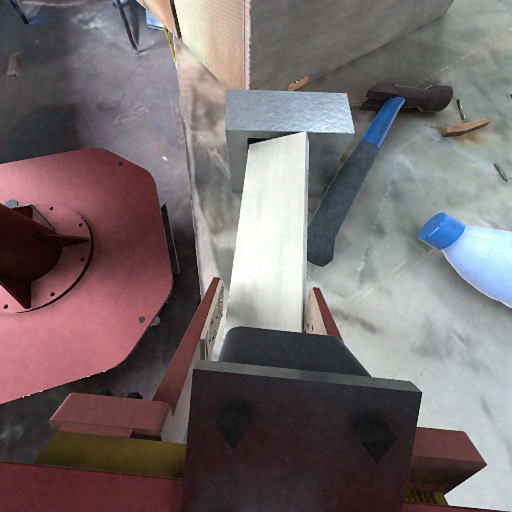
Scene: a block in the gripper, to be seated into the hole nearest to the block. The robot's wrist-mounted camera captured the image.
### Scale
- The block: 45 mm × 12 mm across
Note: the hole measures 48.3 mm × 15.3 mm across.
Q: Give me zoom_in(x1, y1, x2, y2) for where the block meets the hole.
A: zoom_in(140, 90, 430, 380)
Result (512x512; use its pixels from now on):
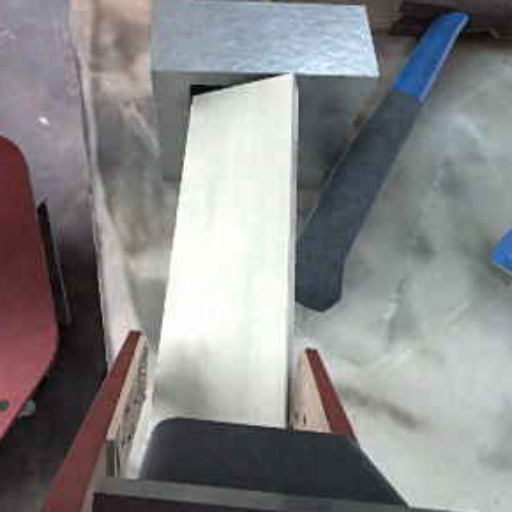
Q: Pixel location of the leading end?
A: [244, 95]
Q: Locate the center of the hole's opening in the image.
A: [242, 99]
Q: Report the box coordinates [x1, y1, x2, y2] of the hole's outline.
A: [189, 84, 299, 114]
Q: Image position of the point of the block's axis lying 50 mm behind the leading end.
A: [236, 192]
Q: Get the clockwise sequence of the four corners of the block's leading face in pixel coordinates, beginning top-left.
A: [192, 95], [294, 71], [298, 94], [201, 115]
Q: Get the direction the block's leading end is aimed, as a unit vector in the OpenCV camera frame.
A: [0.09, -0.94, 0.32]
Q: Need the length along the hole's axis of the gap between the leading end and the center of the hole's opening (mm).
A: 3 mm
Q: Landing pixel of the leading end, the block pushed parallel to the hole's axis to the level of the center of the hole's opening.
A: [244, 90]
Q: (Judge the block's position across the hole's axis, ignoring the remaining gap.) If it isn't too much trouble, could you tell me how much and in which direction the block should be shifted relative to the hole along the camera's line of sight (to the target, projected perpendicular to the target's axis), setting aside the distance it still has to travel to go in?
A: 5 mm away from the camera
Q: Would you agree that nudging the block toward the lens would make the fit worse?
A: Yes
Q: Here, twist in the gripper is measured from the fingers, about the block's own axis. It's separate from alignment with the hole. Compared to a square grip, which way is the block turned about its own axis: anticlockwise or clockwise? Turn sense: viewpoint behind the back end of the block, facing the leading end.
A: anticlockwise
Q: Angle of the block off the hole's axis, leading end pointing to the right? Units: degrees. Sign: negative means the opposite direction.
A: 6.0
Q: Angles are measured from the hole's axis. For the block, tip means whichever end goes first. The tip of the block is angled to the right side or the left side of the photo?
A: It is angled to the right side.
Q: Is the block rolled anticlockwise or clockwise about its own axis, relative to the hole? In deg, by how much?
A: anticlockwise, 23.1°
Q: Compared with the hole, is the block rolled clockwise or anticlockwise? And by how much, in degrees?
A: anticlockwise, 23.1°
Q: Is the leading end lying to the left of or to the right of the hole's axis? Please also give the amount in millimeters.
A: right, 1 mm
